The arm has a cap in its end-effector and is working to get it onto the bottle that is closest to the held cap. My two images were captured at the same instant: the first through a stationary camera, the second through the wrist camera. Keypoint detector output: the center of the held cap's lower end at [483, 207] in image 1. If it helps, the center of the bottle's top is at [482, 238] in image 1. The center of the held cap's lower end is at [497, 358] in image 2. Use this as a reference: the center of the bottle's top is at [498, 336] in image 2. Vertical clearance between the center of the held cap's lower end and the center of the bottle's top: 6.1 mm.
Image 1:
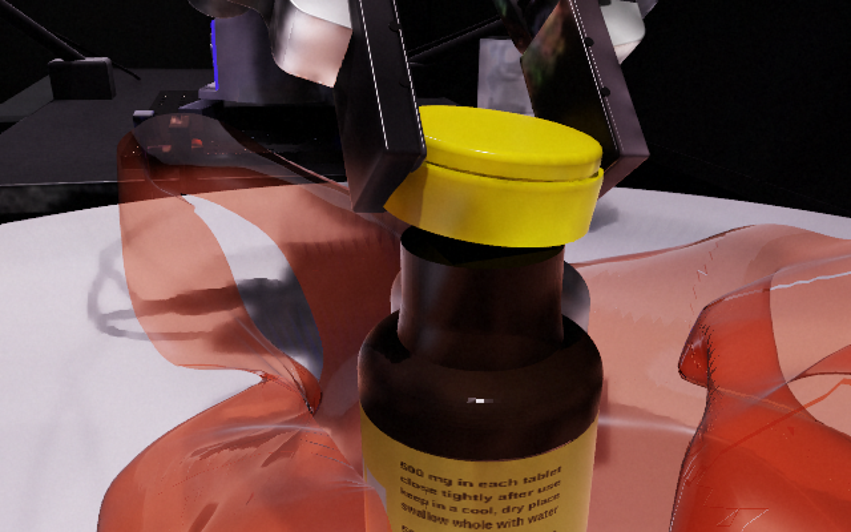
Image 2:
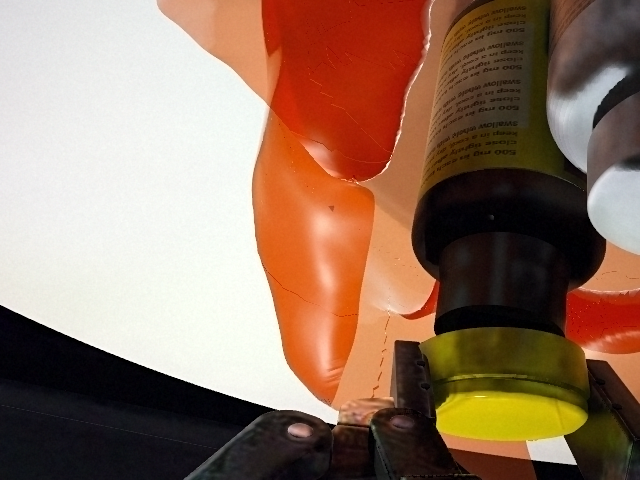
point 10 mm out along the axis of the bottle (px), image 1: [484, 187]
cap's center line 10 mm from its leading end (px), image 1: [491, 155]
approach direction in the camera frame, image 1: [0.00, 0.93, 0.38]
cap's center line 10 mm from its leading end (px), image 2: [498, 399]
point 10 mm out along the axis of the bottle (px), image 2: [495, 374]
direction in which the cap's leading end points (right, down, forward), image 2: [0.09, -0.87, 0.48]
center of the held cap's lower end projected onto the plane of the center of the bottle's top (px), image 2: [498, 335]
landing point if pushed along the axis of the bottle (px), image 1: [482, 237]
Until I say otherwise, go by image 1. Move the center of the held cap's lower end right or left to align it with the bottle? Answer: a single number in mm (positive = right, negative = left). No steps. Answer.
0.0
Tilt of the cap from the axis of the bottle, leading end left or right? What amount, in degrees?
7 degrees left
